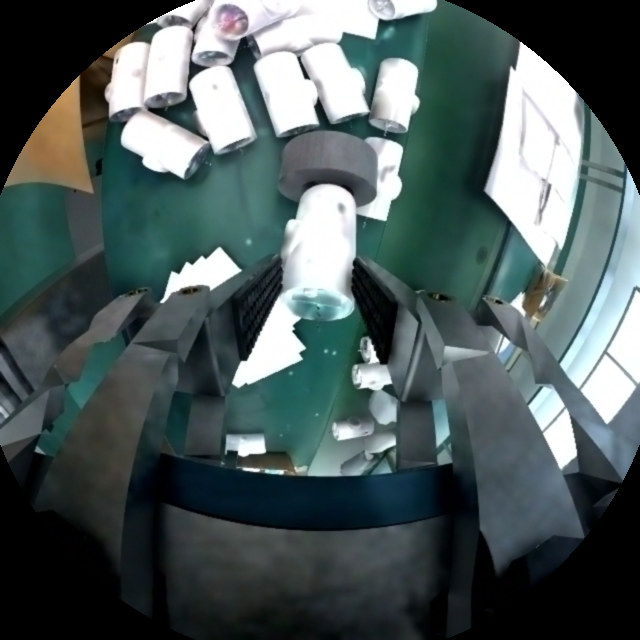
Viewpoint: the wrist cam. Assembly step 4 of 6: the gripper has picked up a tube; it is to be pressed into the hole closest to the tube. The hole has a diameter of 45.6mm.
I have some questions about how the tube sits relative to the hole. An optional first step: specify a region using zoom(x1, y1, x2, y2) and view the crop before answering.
zoom(170, 140, 420, 390)
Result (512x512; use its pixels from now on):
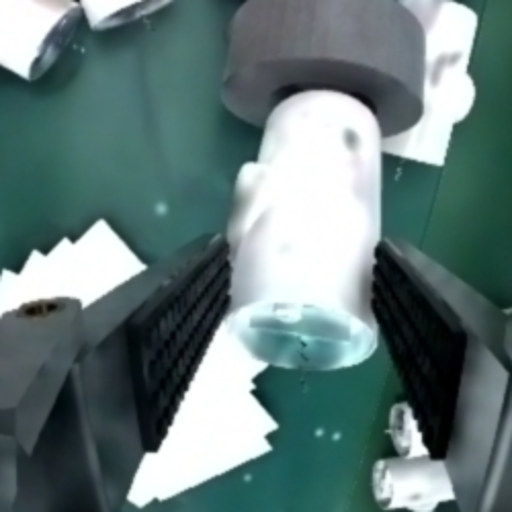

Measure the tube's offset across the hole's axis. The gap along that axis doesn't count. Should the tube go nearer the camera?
No

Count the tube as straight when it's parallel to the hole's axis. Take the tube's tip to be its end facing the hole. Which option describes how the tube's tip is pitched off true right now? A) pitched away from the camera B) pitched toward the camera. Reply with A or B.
A

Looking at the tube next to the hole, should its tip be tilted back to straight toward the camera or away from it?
Its tip should be tilted back toward the camera.
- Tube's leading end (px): (323, 131)
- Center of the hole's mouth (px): (321, 107)
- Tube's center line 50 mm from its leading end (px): (312, 227)
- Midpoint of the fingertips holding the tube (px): (301, 273)
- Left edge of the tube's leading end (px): (268, 126)
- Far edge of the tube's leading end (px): (319, 170)
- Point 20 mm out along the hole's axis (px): (317, 150)
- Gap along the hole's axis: 14.5 mm
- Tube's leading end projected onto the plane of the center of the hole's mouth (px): (327, 99)
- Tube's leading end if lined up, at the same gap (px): (318, 138)
